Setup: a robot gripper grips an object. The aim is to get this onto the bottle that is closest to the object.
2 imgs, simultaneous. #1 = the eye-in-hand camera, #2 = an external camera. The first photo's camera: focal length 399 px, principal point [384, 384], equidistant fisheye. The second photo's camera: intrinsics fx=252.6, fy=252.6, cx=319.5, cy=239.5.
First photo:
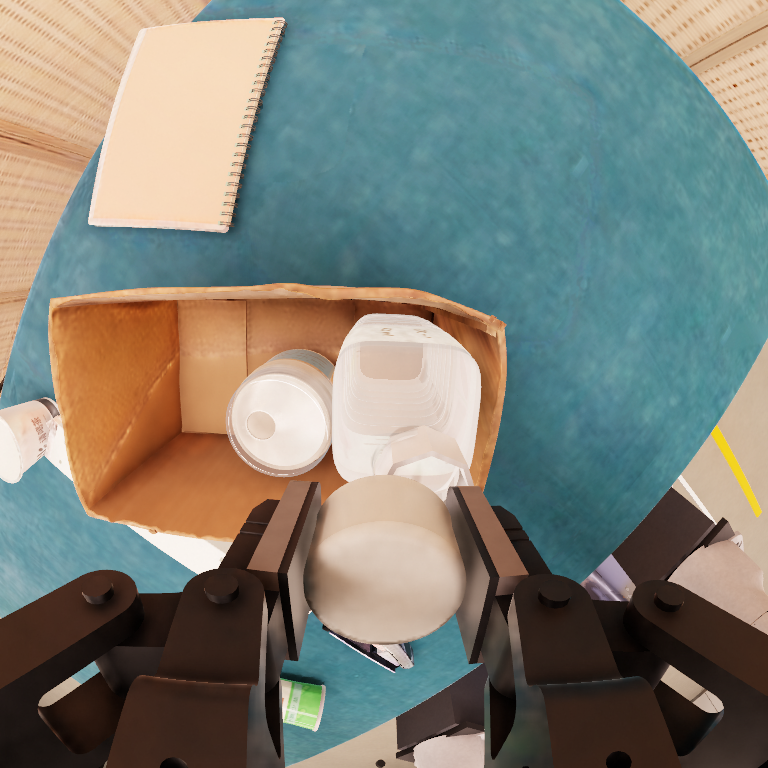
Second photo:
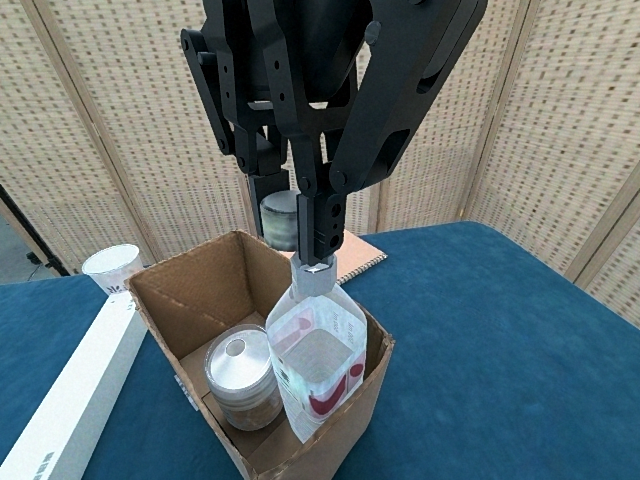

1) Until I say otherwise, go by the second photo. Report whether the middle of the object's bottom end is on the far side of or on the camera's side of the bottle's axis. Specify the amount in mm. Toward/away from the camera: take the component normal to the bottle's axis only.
far side, 6.2 mm
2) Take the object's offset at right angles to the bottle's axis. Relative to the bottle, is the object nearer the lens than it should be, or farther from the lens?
Farther
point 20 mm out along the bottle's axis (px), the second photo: [311, 227]
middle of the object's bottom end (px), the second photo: [293, 235]
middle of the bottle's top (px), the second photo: [313, 257]
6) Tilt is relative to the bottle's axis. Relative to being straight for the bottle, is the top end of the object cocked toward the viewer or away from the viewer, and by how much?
Away from the viewer, 2°
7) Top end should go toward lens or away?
toward
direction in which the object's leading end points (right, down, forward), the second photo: [0.00, 0.85, 0.52]
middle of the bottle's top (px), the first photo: [427, 498]
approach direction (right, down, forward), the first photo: [-0.01, -0.25, 0.97]
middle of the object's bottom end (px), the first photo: [383, 536]
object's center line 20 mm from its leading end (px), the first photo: [384, 592]
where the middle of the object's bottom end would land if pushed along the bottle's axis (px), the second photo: [295, 252]
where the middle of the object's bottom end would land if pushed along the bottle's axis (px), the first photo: [383, 509]
